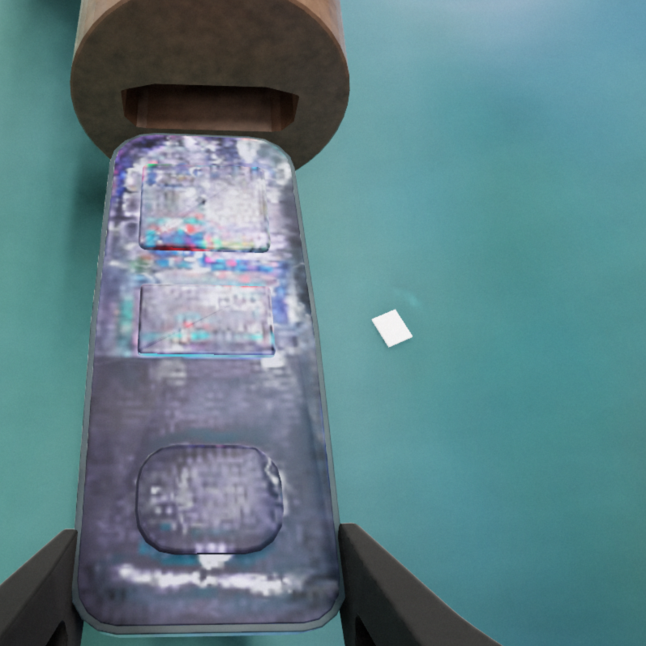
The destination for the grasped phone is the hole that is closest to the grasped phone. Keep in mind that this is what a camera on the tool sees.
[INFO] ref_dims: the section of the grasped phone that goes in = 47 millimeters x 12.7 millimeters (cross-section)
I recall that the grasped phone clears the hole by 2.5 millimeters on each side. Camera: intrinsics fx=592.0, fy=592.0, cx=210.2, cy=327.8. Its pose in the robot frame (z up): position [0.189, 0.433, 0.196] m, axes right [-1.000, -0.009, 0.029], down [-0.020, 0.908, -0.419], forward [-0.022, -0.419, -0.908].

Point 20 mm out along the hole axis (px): [209, 161]
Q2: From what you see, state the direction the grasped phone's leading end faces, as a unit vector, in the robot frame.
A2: [0.02, -0.99, -0.10]
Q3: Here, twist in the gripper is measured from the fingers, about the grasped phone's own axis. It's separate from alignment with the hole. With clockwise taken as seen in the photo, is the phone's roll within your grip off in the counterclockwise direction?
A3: No
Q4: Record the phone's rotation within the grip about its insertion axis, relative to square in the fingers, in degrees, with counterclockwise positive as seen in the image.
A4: -5°
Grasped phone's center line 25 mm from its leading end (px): [203, 218]
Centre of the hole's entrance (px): [209, 108]
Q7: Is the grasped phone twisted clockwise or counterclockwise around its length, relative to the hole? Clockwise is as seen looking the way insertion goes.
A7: Clockwise
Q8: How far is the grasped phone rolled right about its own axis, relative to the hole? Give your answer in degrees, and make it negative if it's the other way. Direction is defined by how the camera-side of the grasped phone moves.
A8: 2
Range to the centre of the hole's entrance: 18.9 cm
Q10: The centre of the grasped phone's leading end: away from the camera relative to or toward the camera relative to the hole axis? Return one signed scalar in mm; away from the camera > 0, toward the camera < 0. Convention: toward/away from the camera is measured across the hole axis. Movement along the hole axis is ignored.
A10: -10.5
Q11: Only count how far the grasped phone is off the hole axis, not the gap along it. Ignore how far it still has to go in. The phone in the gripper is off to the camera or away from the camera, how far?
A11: To the camera, 10.5 mm.
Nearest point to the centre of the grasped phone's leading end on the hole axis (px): [209, 172]
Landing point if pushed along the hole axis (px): [203, 80]
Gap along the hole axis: 24.0 mm
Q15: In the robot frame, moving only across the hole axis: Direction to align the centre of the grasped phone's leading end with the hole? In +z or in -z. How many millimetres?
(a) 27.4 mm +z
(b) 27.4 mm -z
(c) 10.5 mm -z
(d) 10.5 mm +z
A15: c
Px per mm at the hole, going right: 3.3
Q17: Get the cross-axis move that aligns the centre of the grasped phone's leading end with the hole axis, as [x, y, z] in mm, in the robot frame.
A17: [-2.2, 0.0, -10.5]
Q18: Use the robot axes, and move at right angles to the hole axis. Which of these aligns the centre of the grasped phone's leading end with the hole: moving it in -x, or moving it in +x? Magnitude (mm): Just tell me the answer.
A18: 2.2 mm -x
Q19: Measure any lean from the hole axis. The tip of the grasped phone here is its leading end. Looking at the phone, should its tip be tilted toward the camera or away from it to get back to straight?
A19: toward
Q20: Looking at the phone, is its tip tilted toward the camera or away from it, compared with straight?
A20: away
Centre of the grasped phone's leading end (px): [202, 146]
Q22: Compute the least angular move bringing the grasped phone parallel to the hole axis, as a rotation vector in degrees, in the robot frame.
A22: [-6, 0, -1]
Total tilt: 6 deg
